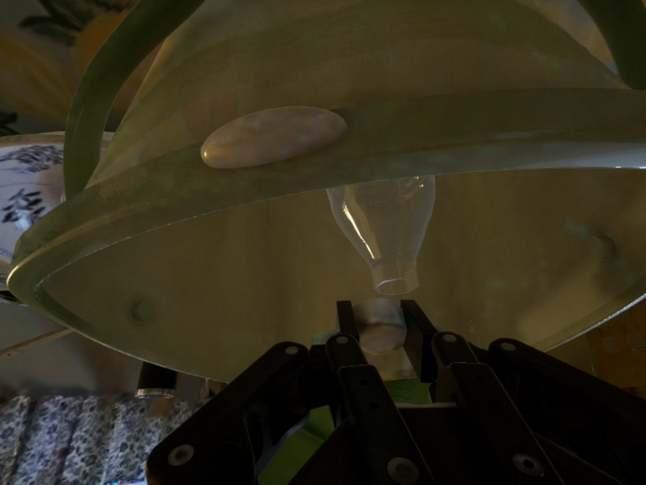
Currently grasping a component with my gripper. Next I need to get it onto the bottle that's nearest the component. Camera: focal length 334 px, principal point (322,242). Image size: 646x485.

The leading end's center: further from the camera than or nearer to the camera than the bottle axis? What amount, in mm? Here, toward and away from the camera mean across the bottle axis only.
4.2 mm further
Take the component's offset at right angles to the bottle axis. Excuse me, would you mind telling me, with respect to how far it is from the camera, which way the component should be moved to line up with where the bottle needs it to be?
Nearer the camera
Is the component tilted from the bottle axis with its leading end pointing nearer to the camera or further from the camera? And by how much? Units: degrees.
21° further
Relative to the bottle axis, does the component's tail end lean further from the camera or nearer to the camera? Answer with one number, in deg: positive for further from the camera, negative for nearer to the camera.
-21
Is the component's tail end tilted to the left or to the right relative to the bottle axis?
Right
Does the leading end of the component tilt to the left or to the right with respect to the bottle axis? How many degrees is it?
3° left
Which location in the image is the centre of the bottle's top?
(396,287)
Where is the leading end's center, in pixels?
(374,315)
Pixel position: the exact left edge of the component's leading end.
(347,319)
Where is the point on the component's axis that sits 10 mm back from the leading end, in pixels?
(377,332)
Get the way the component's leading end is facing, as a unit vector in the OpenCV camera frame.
[-0.02, -0.64, 0.77]
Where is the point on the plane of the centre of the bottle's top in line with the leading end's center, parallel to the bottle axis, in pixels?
(372,292)
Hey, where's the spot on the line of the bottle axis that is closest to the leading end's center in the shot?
(400,310)
